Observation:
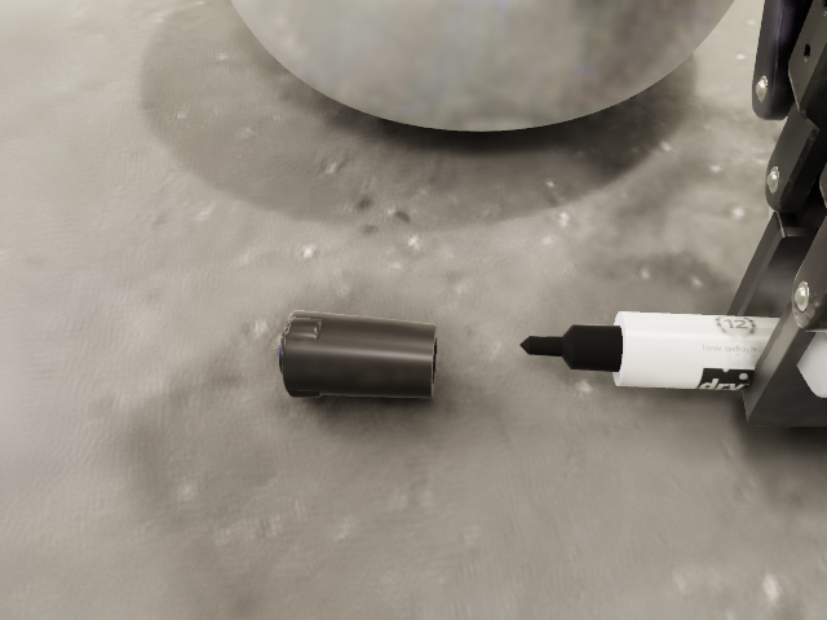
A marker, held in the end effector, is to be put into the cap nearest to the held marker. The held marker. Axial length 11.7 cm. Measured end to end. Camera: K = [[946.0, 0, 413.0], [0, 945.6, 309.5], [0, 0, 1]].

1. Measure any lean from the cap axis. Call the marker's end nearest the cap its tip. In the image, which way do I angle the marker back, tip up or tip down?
Tip up
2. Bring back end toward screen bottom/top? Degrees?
Toward screen bottom, 1.5°
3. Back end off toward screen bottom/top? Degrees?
Toward screen top, 1.5°
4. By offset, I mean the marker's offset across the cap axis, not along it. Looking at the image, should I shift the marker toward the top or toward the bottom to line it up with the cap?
Shift it toward the bottom of the image.
